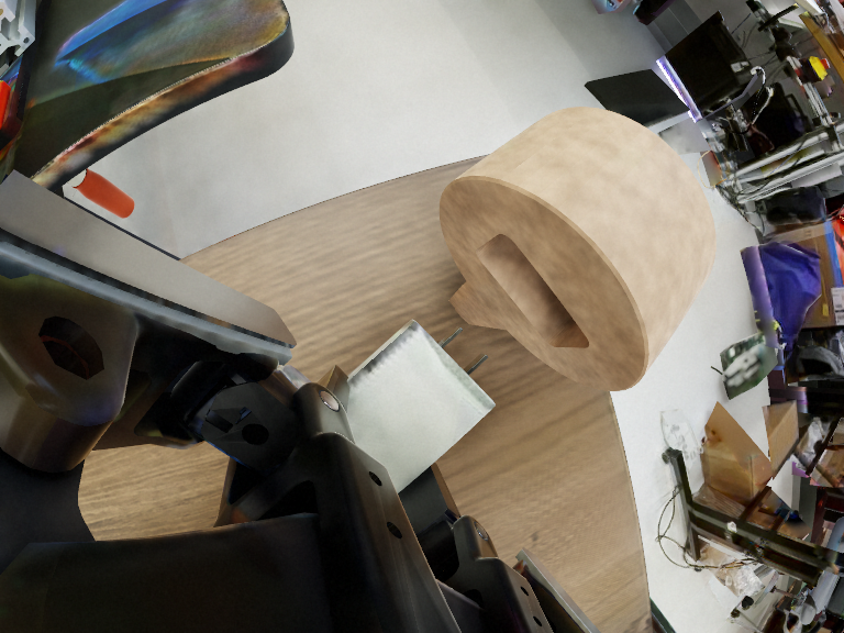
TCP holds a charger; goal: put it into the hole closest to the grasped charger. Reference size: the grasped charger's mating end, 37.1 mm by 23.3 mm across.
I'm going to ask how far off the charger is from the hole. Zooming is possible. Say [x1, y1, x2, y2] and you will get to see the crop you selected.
[280, 200, 670, 590]
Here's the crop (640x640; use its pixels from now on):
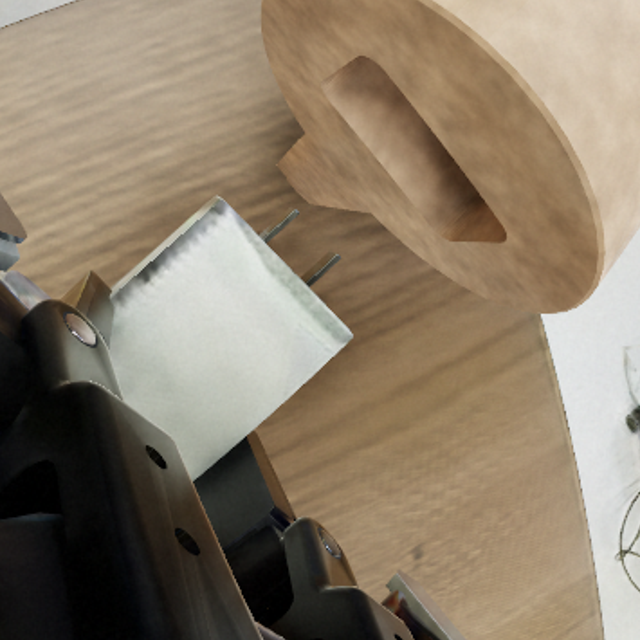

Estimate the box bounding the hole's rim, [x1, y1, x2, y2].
[316, 49, 515, 243]

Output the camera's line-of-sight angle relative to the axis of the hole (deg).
66 degrees

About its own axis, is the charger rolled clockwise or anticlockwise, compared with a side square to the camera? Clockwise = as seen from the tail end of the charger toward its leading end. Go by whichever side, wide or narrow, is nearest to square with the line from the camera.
clockwise

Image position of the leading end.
(316, 231)

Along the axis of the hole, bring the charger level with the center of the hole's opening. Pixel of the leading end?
(366, 184)

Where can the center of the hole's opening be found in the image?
(410, 157)

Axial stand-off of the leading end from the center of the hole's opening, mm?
14.5 mm

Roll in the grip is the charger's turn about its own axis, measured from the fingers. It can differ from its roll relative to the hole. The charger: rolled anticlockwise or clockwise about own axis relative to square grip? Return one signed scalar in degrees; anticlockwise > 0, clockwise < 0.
7

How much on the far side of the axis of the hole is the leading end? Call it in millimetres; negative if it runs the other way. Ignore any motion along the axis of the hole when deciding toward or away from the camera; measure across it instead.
25.3

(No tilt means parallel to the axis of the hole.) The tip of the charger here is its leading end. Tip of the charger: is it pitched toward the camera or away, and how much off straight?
Toward, 6°

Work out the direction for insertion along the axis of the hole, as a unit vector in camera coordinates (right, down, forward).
[0.74, -0.65, 0.17]

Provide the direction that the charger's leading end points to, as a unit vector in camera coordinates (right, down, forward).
[0.74, -0.67, 0.07]
